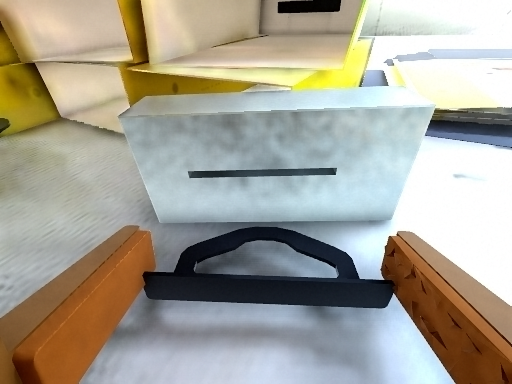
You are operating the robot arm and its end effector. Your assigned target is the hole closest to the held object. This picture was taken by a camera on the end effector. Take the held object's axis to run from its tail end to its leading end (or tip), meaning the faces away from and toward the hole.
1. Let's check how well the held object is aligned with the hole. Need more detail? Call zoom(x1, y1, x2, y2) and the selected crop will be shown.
zoom(140, 110, 400, 370)
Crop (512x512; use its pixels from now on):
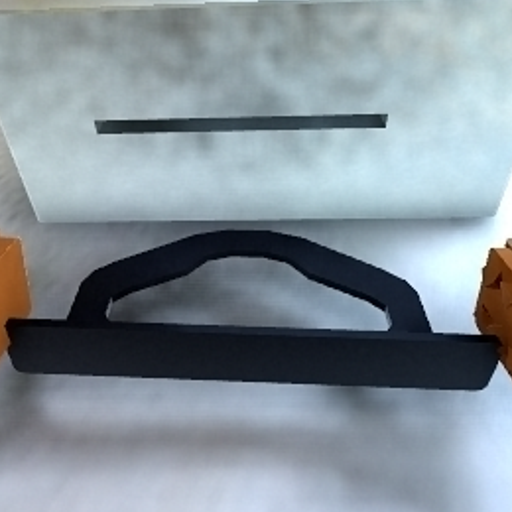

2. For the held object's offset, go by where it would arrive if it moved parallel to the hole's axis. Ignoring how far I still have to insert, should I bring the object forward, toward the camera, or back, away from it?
I should bring it forward.

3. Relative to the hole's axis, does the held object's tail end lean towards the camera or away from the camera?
towards

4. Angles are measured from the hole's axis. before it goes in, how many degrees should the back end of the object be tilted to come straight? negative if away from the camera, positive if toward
-5°

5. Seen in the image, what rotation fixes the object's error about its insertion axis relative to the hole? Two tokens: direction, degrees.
anticlockwise 2

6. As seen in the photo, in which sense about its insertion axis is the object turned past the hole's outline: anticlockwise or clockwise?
clockwise
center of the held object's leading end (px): (248, 233)
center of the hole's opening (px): (238, 124)
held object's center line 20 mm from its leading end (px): (246, 328)
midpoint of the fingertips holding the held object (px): (247, 279)
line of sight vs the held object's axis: 41°
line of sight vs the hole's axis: 32°
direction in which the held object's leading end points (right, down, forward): [0.05, -0.53, 0.85]
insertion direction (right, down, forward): [0.03, -0.60, 0.80]
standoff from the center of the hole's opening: 12.8 mm
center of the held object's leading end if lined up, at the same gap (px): (237, 168)
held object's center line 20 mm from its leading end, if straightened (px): (247, 336)
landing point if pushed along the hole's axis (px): (248, 185)
